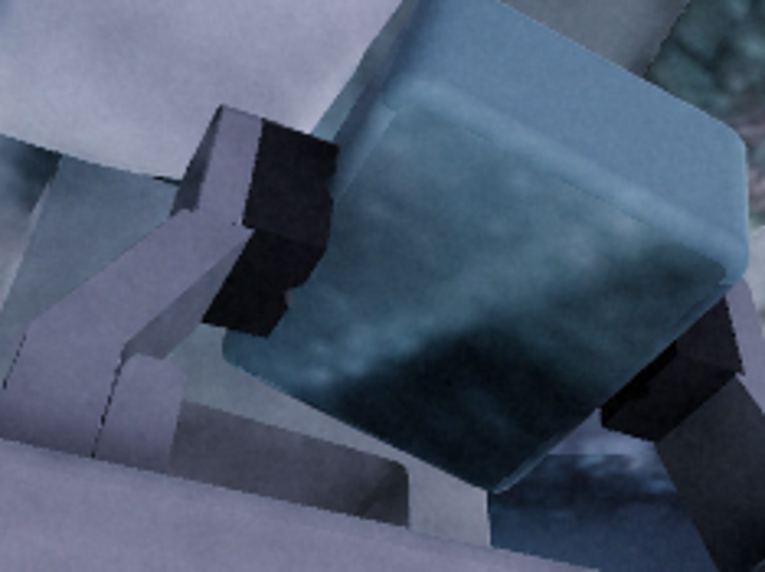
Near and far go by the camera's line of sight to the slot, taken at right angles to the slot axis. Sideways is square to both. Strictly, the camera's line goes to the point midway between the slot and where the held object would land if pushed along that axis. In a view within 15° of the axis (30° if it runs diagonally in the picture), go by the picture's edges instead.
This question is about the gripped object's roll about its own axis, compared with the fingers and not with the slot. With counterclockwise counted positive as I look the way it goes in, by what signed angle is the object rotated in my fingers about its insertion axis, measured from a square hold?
-13°
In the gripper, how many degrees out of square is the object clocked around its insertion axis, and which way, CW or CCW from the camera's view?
13° CW
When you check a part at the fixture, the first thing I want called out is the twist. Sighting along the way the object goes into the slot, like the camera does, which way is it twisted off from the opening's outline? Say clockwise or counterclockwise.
clockwise
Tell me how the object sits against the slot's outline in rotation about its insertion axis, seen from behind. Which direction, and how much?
Clockwise, 13 degrees
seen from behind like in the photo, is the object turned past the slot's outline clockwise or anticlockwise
clockwise
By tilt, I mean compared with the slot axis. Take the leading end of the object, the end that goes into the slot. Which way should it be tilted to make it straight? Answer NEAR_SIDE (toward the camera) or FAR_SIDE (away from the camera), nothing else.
NEAR_SIDE
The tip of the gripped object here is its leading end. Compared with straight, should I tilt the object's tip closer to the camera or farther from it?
Closer to the camera.
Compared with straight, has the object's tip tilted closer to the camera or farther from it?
Farther from the camera.
